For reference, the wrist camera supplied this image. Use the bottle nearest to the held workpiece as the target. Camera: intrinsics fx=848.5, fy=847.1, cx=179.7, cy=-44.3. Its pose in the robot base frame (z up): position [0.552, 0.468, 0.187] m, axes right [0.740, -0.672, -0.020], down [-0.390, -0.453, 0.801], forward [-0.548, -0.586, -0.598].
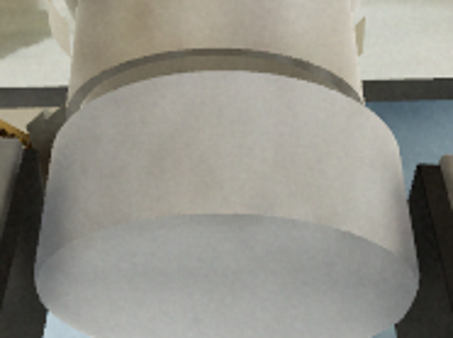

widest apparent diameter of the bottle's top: 301 px
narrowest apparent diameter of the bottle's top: 133 px
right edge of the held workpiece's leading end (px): [397, 171]
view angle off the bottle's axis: 65 degrees
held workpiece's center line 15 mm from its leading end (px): [224, 267]
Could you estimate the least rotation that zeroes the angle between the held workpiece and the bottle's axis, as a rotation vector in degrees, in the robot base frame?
[5, -4, 0]
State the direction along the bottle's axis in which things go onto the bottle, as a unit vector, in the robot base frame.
[0.00, 0.00, -1.00]
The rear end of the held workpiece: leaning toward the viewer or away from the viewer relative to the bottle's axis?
toward
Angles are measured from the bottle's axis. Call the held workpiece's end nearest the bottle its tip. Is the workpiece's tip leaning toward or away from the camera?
It's leaning away from the camera.
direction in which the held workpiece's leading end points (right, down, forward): [0.03, -0.73, 0.68]
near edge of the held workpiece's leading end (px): [224, 70]
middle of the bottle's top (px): [214, 125]
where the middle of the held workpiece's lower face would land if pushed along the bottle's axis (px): [223, 127]
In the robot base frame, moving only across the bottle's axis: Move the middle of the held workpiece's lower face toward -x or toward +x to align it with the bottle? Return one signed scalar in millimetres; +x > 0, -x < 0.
-0.5
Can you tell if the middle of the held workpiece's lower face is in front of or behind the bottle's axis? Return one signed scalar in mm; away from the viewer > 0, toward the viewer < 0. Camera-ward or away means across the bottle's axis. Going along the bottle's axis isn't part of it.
0.9
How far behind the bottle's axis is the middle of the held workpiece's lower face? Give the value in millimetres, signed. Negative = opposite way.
0.9
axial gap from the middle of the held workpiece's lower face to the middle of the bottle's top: 7.0 mm
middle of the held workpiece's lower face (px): [224, 170]
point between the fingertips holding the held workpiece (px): [225, 218]
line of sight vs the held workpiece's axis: 61 degrees
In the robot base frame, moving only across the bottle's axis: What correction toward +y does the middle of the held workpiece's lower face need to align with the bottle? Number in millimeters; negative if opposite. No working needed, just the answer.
1.6
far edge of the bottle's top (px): [215, 182]
